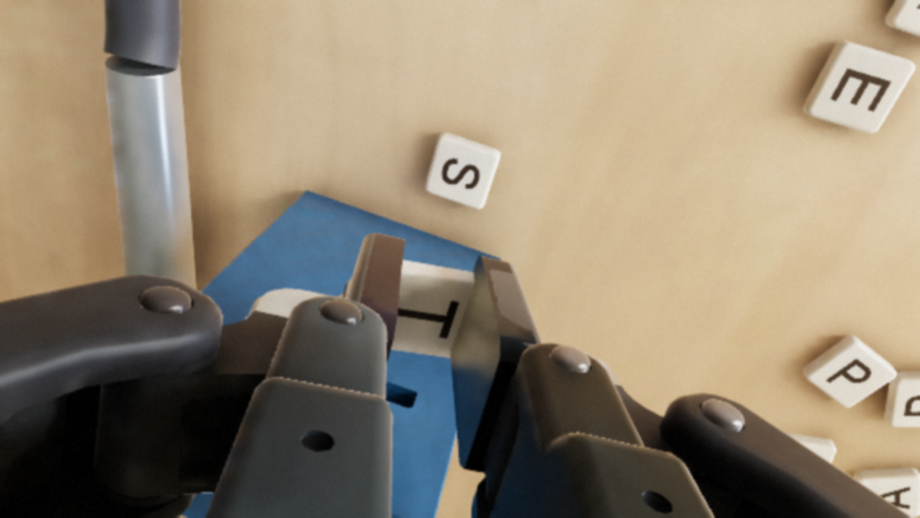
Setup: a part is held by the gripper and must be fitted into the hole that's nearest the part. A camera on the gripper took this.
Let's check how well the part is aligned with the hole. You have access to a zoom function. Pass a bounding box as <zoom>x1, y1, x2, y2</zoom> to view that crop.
<zoom>280, 208, 590, 518</zoom>
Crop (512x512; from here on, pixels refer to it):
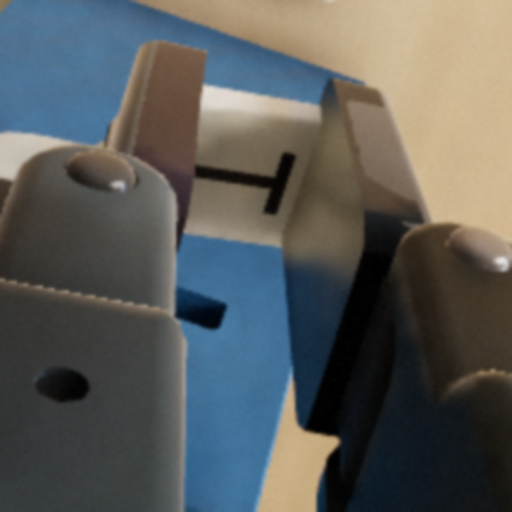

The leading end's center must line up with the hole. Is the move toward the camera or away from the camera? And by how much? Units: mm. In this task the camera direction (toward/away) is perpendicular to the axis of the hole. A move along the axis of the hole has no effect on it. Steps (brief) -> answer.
Leading end at (218, 230), hole at (150, 292)
Gap along the axis ≈ 16.1 mm
Pushed straight in, it lands at (187, 325)
Its miss has a component of 21.3 px toward the camera
Scale that way ≈ 5.37 px/mm
Offset = 21.3 / 5.37 = 4.0 mm
Answer: Away, 4.0 mm

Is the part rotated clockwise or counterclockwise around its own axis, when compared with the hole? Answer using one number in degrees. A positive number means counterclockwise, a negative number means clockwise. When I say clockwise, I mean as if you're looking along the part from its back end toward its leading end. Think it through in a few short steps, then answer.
Across its leading end, its midline runs from (142, 219) to (292, 241)
Matched to the hole, that would run from (145, 205) to (291, 255)
So it's rolled about 17° counterclockwise
Answer: 17

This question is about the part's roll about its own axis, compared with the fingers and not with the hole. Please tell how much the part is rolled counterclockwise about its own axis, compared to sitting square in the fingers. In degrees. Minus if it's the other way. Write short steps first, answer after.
Across its leading end, its midline runs from (142, 219) to (292, 241)
Square in the fingers, that would run from (142, 214) to (292, 247)
So it's rolled about 7° counterclockwise
Answer: 7

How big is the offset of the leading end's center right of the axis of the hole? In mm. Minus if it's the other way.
5.9

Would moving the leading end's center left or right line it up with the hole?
Left

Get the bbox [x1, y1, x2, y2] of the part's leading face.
[141, 208, 293, 252]

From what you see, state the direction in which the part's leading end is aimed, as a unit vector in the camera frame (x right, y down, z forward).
[-0.27, 0.83, 0.49]

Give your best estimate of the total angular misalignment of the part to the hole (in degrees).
1°
